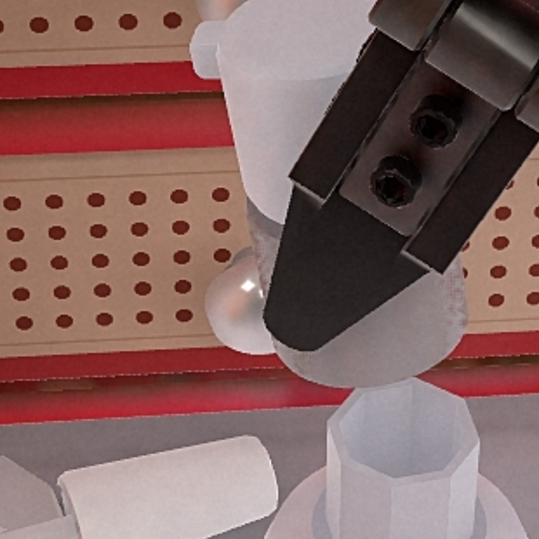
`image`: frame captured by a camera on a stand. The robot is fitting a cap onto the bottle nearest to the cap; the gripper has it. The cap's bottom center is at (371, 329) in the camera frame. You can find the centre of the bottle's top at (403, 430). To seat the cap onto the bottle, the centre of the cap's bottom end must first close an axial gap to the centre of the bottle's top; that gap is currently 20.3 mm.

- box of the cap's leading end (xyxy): [273, 269, 469, 392]
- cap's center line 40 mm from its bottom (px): (322, 59)
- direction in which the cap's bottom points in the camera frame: [0.11, 0.78, 0.62]
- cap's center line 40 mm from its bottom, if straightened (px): (379, 79)
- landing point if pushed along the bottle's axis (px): (368, 440)
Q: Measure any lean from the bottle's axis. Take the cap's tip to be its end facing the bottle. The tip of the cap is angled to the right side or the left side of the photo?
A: It is angled to the right side.
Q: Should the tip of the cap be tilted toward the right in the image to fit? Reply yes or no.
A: no
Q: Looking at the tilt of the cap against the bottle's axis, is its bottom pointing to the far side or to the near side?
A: near side
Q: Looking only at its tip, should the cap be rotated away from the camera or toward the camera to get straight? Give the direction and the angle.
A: Away from the camera, 6°
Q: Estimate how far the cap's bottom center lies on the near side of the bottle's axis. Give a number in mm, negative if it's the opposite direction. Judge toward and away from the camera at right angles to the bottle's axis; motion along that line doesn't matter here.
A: 2
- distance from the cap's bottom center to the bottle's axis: 5 mm
